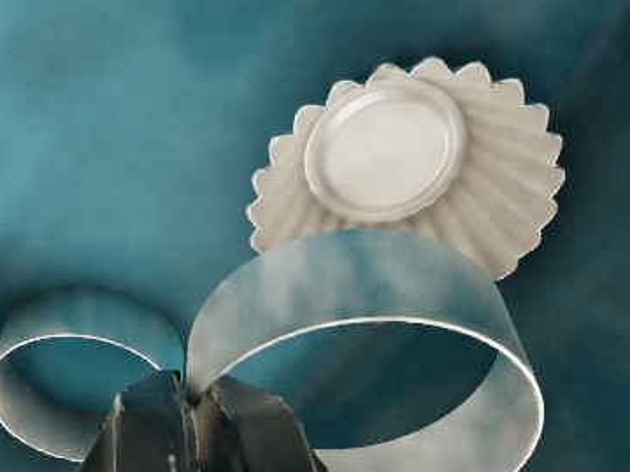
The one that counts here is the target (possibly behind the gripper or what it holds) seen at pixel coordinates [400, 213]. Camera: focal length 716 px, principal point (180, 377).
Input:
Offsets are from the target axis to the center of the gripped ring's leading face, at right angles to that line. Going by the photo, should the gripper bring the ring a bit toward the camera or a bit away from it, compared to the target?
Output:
A bit toward the camera, 0.9 mm.
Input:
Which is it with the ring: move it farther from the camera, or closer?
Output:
Move it closer to the camera, 0.9 mm.
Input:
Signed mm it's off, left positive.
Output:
13.4 mm
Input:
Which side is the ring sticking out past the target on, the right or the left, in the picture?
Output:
left
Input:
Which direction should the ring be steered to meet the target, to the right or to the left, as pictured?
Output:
It should be steered to the right.
